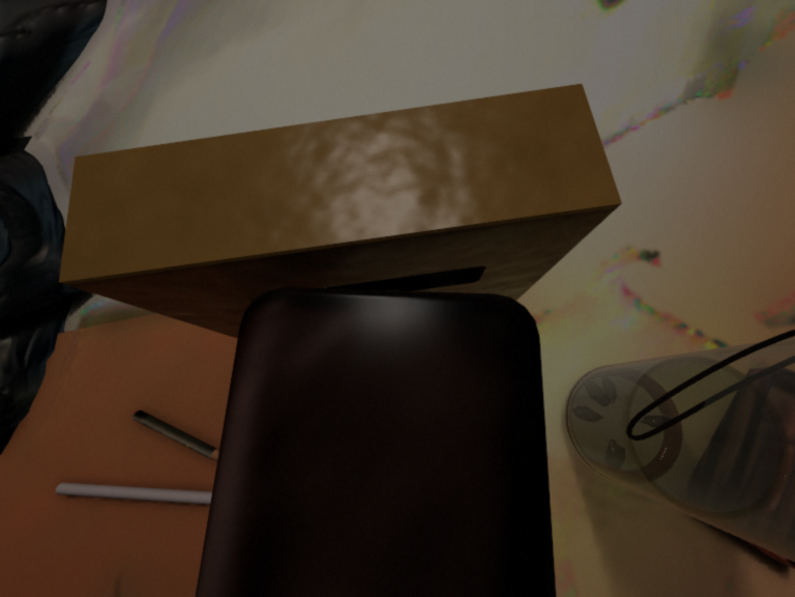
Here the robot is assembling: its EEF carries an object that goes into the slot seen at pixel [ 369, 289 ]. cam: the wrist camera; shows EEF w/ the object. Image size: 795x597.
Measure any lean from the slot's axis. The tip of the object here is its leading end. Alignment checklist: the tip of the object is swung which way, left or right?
right
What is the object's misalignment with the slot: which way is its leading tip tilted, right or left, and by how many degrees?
Right, 10 degrees
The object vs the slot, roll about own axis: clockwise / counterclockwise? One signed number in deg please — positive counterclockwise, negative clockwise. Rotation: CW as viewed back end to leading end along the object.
-1
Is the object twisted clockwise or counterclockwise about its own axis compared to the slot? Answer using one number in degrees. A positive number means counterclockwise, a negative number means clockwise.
-1
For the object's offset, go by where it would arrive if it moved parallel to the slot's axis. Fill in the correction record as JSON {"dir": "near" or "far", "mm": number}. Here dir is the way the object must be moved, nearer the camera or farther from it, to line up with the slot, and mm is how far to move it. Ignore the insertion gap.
{"dir": "far", "mm": 26}
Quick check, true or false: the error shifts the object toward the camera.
True
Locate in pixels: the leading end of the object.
(390, 295)
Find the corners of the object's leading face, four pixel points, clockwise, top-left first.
(265, 284), (516, 292), (502, 305), (283, 298)
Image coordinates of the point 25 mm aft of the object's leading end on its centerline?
(385, 388)
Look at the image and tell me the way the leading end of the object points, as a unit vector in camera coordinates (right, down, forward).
[0.04, -0.96, 0.27]
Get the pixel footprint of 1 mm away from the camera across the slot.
0.8
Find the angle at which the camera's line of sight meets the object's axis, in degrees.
74
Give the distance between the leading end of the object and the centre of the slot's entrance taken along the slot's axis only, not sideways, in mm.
10
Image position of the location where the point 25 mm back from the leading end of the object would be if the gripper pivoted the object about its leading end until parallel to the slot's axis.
(402, 387)
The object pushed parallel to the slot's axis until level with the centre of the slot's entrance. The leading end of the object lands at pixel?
(385, 261)
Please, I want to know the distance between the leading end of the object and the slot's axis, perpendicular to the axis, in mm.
26
